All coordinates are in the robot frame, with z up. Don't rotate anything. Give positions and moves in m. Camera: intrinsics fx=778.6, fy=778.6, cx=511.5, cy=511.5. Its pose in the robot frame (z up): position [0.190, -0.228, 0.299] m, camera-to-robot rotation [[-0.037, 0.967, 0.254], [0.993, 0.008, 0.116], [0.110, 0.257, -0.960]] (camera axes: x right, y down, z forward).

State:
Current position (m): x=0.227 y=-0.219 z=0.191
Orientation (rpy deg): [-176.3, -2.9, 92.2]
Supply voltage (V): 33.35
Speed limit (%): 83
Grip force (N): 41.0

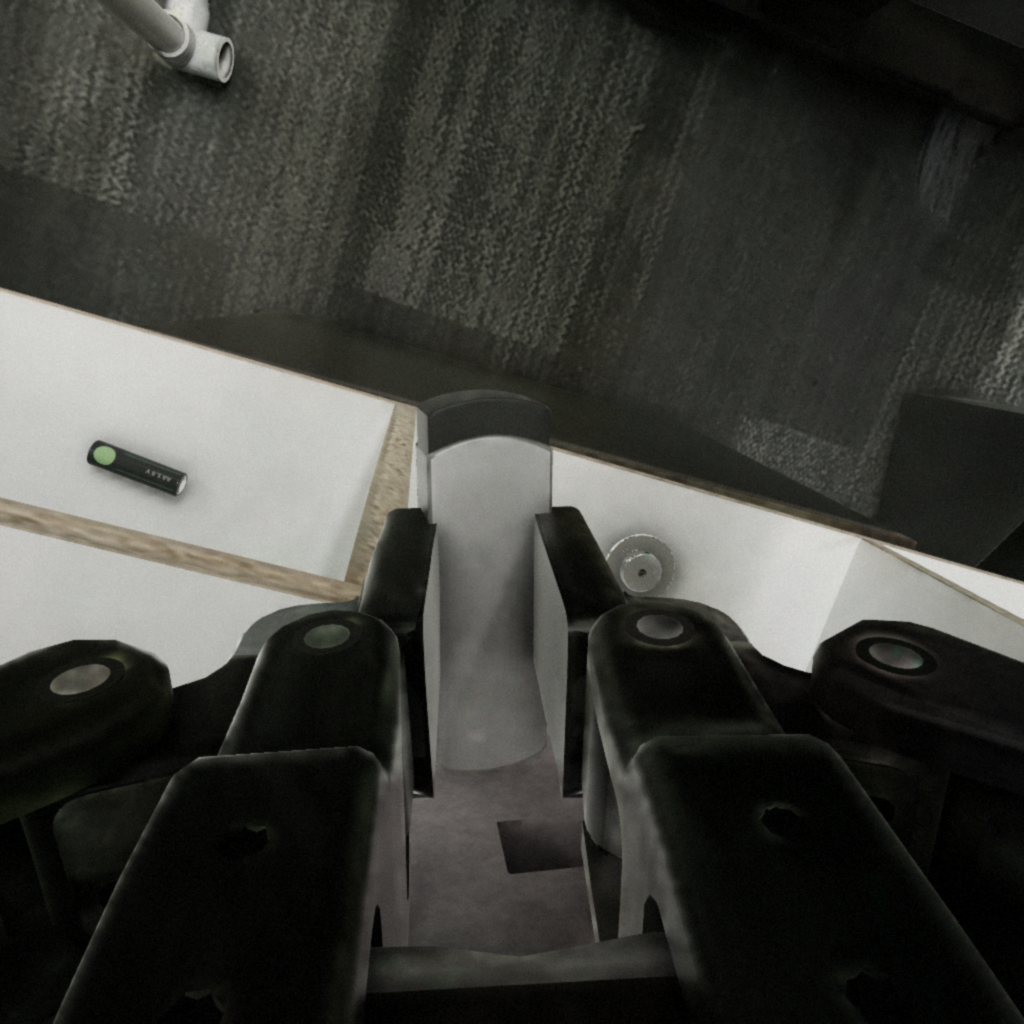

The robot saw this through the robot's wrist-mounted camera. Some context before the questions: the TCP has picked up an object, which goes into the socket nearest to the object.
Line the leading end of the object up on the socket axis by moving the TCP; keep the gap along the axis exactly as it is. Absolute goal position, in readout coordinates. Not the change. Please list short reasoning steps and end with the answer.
Now at x=0.227 y=-0.219 z=0.191
Move by x=0.000 y=0.011 z=0.009
x: 0.227 + 0.000 = 0.227
y: -0.219 + 0.011 = -0.208
z: 0.191 + 0.009 = 0.200
=> x=0.227 y=-0.208 z=0.200
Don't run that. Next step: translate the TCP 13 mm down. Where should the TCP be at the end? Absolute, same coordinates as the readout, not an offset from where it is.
x=0.227 y=-0.219 z=0.178
